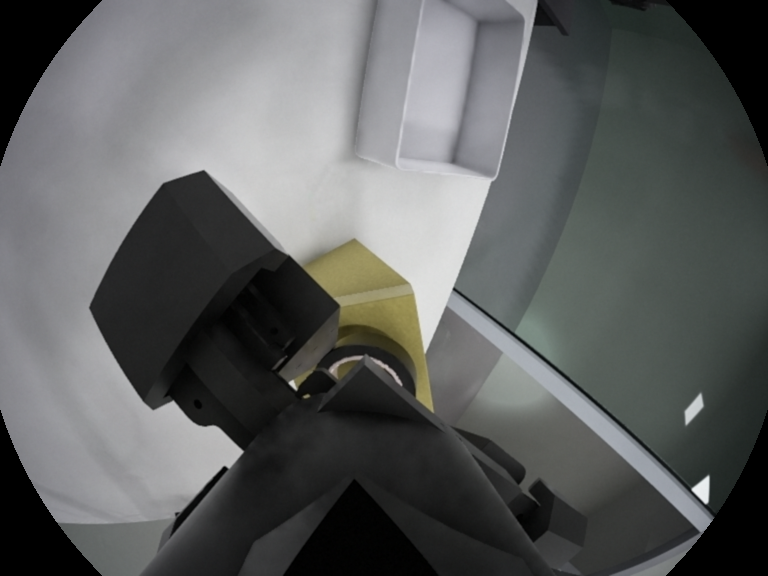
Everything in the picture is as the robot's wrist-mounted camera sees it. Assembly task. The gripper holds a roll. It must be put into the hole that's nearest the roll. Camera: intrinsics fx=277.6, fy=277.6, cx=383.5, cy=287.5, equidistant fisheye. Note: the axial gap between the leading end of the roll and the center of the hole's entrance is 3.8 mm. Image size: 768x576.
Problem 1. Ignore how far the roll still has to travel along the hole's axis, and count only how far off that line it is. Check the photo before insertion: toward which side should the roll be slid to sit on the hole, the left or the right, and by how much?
The left, 7.1 mm

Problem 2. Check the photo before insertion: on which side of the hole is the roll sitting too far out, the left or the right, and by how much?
The right, 7.1 mm

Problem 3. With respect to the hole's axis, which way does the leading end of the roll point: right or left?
right

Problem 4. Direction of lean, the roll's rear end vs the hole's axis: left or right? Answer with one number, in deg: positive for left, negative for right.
6.6

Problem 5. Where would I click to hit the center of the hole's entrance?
(358, 369)

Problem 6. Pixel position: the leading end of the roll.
(369, 376)

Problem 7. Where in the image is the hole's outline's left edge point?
(311, 359)

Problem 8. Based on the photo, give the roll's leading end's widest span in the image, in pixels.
94 px

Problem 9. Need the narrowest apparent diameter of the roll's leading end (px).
82 px

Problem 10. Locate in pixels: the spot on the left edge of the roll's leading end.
(324, 364)

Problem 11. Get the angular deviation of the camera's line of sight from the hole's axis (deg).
28.3°

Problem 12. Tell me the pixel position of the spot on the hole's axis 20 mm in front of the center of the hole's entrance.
(353, 387)

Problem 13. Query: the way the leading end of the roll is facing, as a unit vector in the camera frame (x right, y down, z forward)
[0.13, -0.14, 0.98]

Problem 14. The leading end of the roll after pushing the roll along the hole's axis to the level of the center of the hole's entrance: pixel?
(370, 373)
